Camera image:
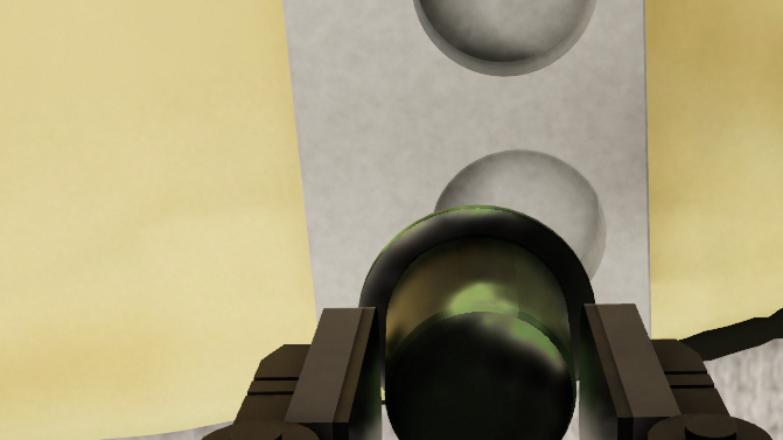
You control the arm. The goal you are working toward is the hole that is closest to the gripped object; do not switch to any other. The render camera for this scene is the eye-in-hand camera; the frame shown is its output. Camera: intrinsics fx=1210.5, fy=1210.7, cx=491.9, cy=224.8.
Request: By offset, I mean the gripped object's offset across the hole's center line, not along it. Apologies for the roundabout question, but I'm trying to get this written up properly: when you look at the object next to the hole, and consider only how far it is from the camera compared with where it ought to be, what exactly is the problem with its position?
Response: It's too close to the camera
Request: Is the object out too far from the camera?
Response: No
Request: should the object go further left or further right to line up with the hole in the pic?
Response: further right
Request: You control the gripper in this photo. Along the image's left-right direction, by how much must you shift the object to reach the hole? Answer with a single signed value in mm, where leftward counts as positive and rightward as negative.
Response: -7.9 mm
